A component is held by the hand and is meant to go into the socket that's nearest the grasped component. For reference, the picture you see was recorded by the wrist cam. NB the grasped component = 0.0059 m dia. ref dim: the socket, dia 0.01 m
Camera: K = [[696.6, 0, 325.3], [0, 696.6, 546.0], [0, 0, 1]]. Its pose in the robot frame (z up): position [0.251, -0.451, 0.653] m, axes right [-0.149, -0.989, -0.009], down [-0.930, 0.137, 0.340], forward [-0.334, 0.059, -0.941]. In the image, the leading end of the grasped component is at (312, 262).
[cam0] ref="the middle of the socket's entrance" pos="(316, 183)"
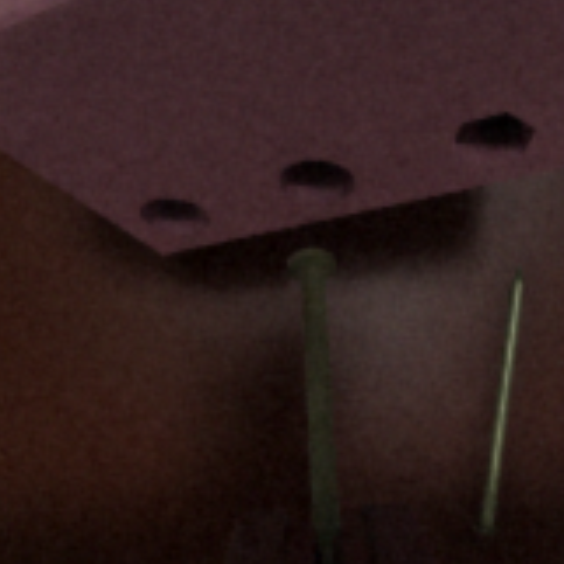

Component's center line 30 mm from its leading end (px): (324, 496)
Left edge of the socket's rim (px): (277, 181)
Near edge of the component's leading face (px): (312, 247)
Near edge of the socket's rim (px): (317, 160)
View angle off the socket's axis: 61°
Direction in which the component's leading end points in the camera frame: [-0.05, -0.98, 0.20]

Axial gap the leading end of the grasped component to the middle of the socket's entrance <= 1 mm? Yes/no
No
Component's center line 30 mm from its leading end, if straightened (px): (305, 504)
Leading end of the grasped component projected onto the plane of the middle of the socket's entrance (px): (315, 165)

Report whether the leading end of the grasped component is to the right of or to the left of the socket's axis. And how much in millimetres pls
Left, 0.3 mm

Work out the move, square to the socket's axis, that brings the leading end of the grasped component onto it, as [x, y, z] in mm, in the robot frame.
[-1.5, 0.1, -3.7]

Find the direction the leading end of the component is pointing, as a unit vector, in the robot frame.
[0.85, -0.07, -0.52]

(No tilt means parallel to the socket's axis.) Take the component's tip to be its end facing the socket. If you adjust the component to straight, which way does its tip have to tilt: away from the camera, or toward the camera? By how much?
Toward the camera, 10 degrees

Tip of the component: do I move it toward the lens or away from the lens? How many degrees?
Toward the lens, 10°

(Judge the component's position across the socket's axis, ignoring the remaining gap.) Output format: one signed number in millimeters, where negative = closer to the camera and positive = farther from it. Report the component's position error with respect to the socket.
-4.0

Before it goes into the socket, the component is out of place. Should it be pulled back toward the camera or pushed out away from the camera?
Pushed out

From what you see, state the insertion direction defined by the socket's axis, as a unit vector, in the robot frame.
[0.91, -0.16, -0.37]

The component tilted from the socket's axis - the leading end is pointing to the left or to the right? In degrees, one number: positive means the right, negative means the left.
-4

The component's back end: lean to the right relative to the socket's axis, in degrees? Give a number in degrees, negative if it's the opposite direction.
4

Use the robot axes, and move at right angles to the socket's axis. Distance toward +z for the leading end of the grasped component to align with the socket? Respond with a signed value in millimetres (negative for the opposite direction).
-3.7
